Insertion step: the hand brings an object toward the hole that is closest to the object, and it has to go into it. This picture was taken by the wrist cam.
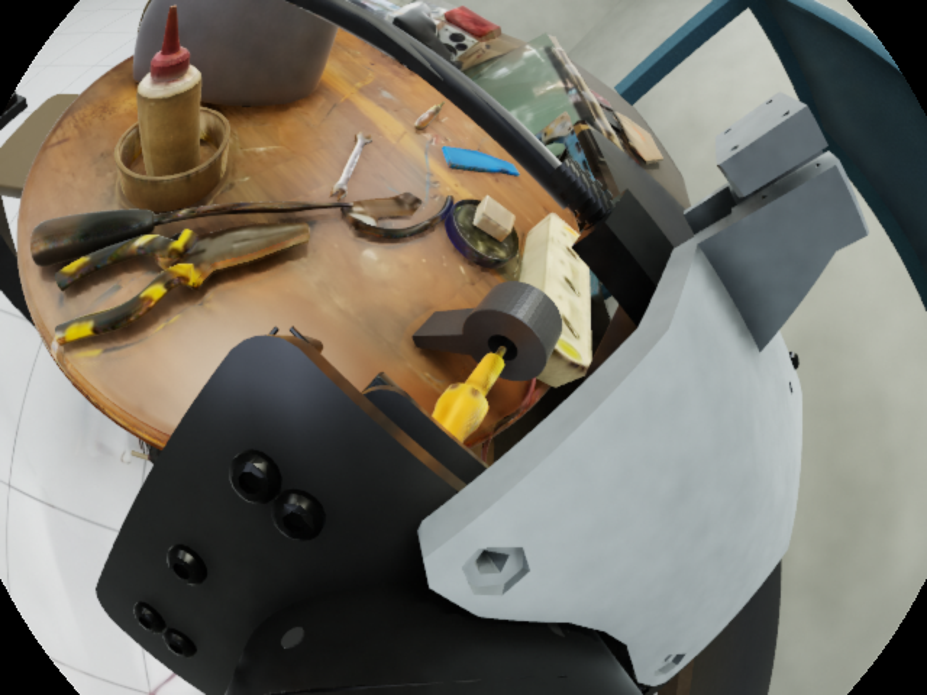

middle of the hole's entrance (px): (502, 348)
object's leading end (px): (502, 349)
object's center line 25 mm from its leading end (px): (482, 379)
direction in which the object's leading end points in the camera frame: [0.46, -0.58, 0.67]
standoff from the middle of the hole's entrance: 0.3 mm
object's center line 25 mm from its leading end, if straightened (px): (481, 381)
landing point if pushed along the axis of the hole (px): (503, 348)
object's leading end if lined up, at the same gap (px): (502, 348)

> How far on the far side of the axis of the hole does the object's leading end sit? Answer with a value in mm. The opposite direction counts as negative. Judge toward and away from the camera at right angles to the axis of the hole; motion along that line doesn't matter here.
0.1

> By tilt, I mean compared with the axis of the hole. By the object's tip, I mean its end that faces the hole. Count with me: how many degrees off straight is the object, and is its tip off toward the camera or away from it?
4 degrees, away from the camera.

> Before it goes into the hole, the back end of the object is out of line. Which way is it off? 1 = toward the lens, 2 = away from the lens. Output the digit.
1

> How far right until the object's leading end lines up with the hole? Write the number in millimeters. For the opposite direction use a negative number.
-0.5
